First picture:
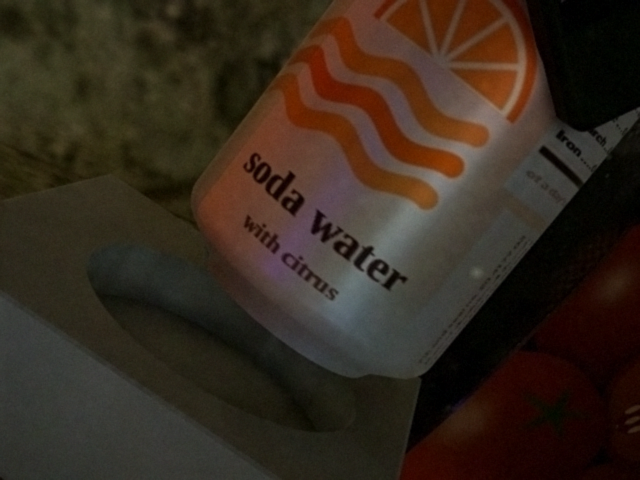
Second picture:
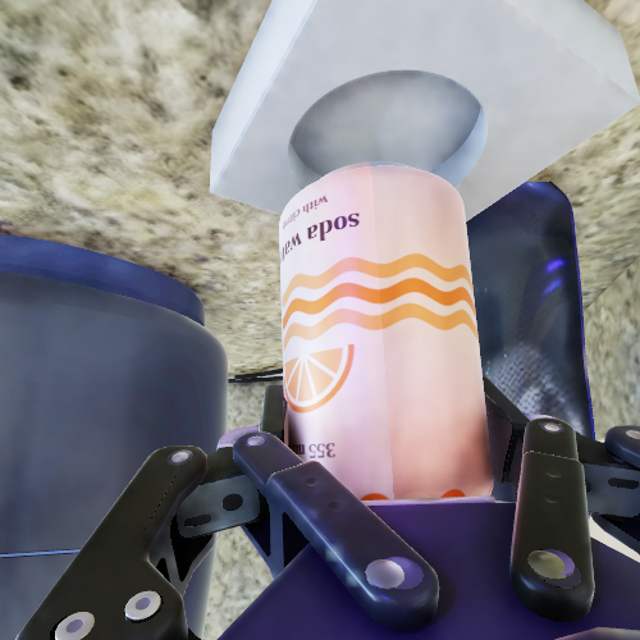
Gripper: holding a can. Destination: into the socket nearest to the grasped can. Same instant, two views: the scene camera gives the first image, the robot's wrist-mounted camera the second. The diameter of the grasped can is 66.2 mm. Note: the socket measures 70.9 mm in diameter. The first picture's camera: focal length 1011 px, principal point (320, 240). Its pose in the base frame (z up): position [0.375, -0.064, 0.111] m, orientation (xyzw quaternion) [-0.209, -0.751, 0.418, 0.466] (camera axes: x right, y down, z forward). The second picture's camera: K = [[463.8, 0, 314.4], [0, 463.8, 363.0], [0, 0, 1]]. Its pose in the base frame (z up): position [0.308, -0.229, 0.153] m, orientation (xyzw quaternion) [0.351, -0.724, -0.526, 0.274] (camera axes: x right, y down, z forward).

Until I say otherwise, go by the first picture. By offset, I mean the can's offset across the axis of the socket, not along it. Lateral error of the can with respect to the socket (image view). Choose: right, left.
Right

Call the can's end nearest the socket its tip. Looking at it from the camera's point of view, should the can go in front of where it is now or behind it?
behind

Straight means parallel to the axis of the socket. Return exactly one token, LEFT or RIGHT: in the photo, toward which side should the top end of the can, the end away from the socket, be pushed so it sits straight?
LEFT

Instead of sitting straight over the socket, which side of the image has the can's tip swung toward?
Left

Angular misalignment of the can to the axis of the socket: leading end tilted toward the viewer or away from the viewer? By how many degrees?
toward, 4°

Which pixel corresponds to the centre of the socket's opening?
(226, 332)

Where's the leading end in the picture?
(284, 310)

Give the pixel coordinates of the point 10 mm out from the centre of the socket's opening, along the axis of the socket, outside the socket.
(248, 296)

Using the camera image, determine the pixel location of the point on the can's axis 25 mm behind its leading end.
(352, 224)

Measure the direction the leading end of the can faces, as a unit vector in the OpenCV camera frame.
[-0.61, 0.78, 0.15]

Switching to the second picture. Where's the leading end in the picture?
(367, 198)

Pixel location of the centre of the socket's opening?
(384, 157)

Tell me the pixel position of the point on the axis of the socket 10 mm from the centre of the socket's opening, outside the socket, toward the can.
(386, 180)

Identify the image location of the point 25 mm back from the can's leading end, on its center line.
(372, 261)

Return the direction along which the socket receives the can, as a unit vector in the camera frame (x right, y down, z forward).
[-0.03, -0.96, 0.30]

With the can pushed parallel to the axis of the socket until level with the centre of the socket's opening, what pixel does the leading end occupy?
(365, 169)

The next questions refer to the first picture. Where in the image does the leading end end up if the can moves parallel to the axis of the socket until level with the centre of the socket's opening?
(255, 355)

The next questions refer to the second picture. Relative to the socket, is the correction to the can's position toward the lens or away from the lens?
Toward the lens

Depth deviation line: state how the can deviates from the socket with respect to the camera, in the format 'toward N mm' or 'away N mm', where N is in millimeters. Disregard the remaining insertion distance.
away 5.3 mm
